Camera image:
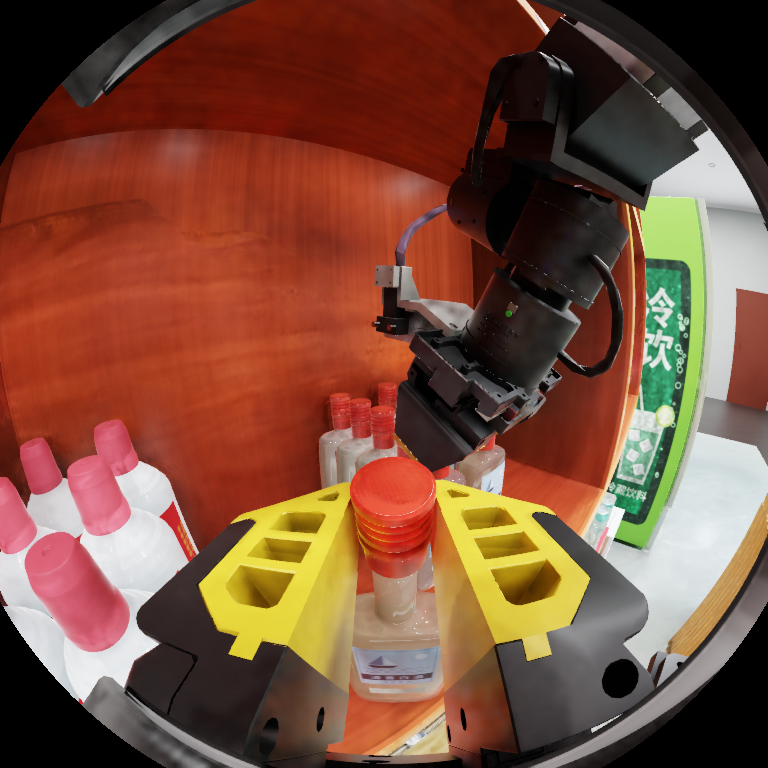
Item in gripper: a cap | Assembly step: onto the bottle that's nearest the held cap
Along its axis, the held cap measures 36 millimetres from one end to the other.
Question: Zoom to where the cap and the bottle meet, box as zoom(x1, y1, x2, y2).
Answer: zoom(290, 400, 540, 650)
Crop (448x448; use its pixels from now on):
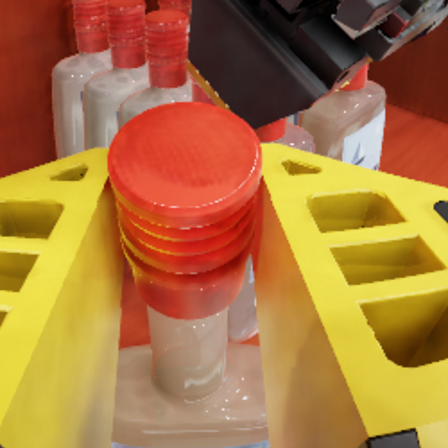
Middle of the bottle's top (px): [187, 298]
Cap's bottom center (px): [189, 273]
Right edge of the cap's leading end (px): [244, 271]
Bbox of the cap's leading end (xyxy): [134, 230, 244, 321]
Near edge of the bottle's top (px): [188, 329]
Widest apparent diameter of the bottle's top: 82 px
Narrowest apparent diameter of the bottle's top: 57 px
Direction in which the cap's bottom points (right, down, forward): [0.05, 0.87, 0.48]
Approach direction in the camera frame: [0.04, 0.97, 0.24]
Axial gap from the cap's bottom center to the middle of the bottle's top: 19 mm
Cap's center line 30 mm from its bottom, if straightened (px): [186, 145]
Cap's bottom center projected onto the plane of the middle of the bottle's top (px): [190, 332]
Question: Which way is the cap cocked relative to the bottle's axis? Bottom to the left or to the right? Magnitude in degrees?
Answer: 0 deg
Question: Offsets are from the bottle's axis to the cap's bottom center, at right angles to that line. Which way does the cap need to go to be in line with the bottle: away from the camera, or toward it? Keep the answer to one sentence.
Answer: It needs to go away from the camera.
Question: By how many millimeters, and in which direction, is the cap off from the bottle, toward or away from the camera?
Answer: 10 mm toward the camera
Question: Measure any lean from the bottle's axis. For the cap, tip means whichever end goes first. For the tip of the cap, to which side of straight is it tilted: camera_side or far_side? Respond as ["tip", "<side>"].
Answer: ["tip", "far_side"]
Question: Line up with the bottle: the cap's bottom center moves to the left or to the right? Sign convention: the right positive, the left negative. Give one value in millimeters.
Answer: 0
